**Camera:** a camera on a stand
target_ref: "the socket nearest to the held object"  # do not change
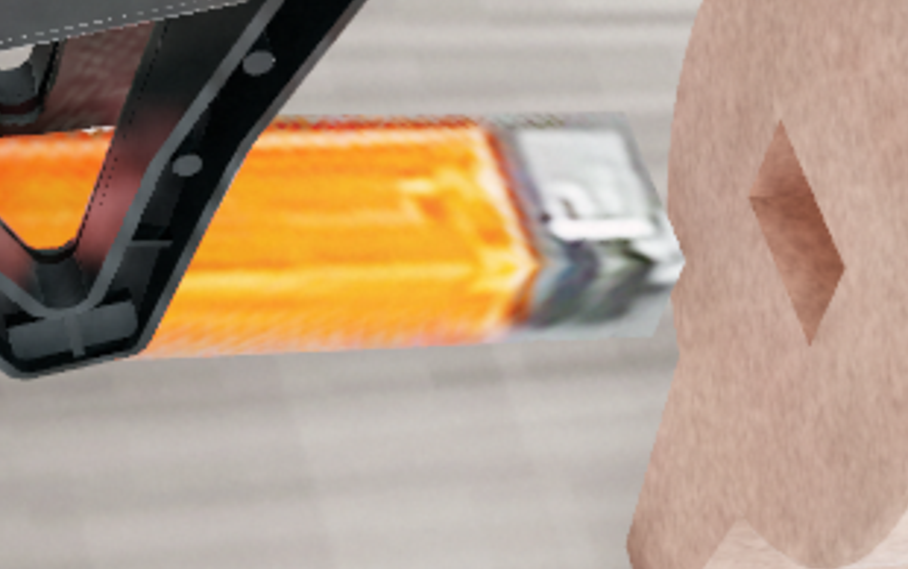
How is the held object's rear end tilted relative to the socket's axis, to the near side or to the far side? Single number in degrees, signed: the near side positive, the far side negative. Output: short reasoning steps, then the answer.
Leading end at (638, 223)
50 mm back along its center line: (184, 234)
If it were straight, that would be at (181, 235)
The difference has a component of 2.8 px to the near side
At about 2.28 px/mm, that's 2.8 / 2.28 = 1.2 mm
Its rear end leans asin(1.2 / 50) = 1° that way, so its leading end points to the far side
=> 1

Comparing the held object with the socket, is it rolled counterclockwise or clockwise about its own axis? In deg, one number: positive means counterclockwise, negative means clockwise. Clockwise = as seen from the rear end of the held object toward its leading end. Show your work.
Across its leading end, its midline runs from (610, 150) to (668, 299)
Matched to the socket, that would run from (609, 150) to (668, 299)
So it's rolled about 0°
=> 0

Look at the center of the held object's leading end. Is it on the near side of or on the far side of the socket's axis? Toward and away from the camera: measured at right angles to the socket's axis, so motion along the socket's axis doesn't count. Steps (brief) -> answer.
Leading end at (638, 223), socket at (794, 231)
Gap along the axis ≈ 19.6 mm
Pushed straight in, it lands at (801, 218)
Its miss has a component of 7.3 px to the near side
Scale that way ≈ 3.87 px/mm
Offset = 7.3 / 3.87 = 1.9 mm
=> Near side
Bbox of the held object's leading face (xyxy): [595, 112, 685, 336]
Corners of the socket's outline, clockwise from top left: (780, 118), (845, 268), (809, 346), (747, 196)
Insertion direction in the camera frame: [0.91, -0.01, 0.41]
